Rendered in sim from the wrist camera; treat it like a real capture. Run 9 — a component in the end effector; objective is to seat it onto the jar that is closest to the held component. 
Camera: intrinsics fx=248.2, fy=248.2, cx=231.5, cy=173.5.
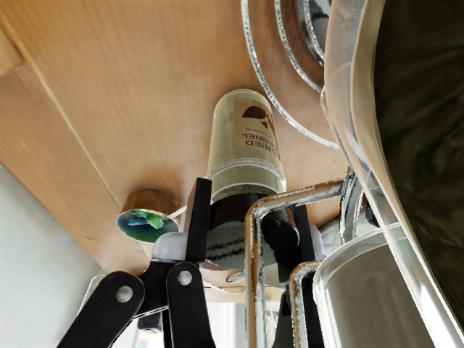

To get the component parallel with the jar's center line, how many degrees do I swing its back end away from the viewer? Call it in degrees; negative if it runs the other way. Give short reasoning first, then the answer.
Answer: If it were straight, the component would be seen about 56° from end-on
It's seen about 55° from end-on
Its back end leans 56 - 55 = 1° toward the viewer, so its leading end points away from the viewer
Answer: +1
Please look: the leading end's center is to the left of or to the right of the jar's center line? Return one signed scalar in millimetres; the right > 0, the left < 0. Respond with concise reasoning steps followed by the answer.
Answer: Leading end at (246, 224), jar at (246, 209)
Gap along the axis ≈ 8.3 mm
Pushed straight on, it lands at (245, 210)
Its miss has a component of 0.5 px to the left
Scale that way ≈ 1.99 px/mm
Offset = 0.5 / 1.99 = 0.3 mm
Answer: -0.3
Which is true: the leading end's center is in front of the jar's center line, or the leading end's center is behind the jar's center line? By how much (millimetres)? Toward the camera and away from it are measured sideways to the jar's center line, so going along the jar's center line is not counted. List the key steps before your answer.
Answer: Leading end at (246, 224), jar at (246, 209)
Gap along the axis ≈ 8.3 mm
Pushed straight on, it lands at (245, 210)
Its miss has a component of 0.3 px away from the viewer
Scale that way ≈ 1.21 px/mm
Offset = 0.3 / 1.21 = 0.2 mm
Answer: Behind, 0.2 mm
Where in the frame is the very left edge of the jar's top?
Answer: (206, 210)
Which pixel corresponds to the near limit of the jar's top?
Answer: (245, 182)
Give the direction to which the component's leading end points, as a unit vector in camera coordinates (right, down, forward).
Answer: [-0.05, -0.69, 0.73]
